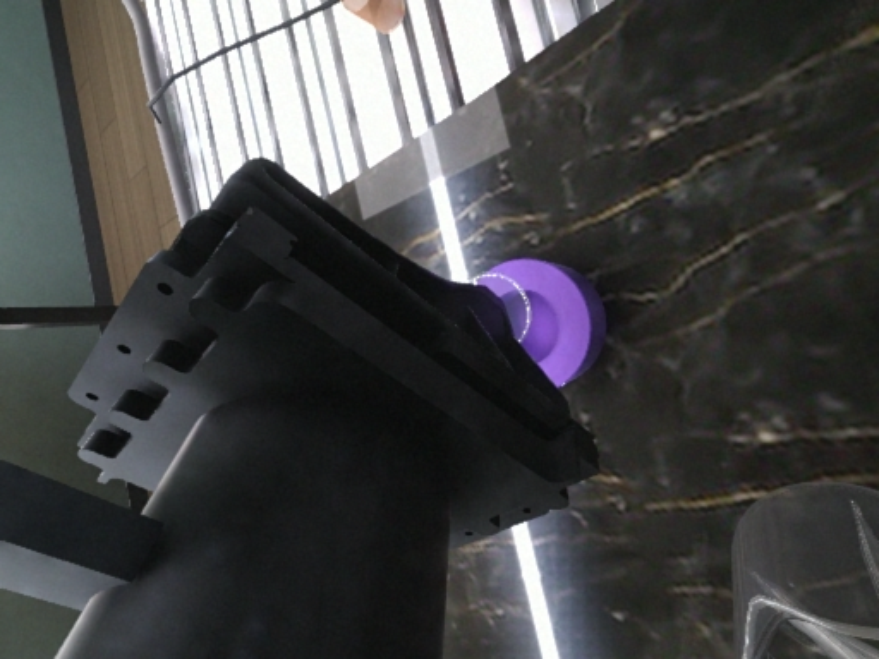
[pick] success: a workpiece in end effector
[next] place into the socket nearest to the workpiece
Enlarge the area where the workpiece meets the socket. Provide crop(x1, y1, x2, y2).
crop(430, 210, 620, 400)
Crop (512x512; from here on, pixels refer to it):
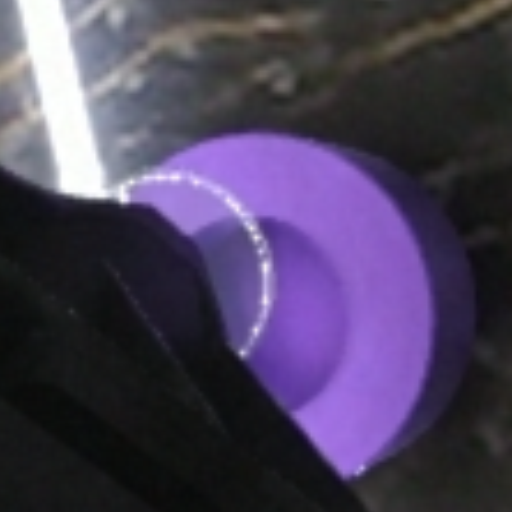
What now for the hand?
Tilt the workpiece's back end 8° toward the top of the picture, pivoting on its leading end. Move the workpiece 8 mm toward the bottom of the picture and 2 mm toward the viewer. Then slide it straight in.
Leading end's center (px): (170, 278)
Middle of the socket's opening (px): (246, 318)
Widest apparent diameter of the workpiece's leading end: 224 px
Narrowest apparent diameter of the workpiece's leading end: 202 px
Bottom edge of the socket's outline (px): (257, 421)
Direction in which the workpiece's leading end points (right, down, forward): [0.51, -0.19, 0.84]
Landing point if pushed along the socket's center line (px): (231, 274)
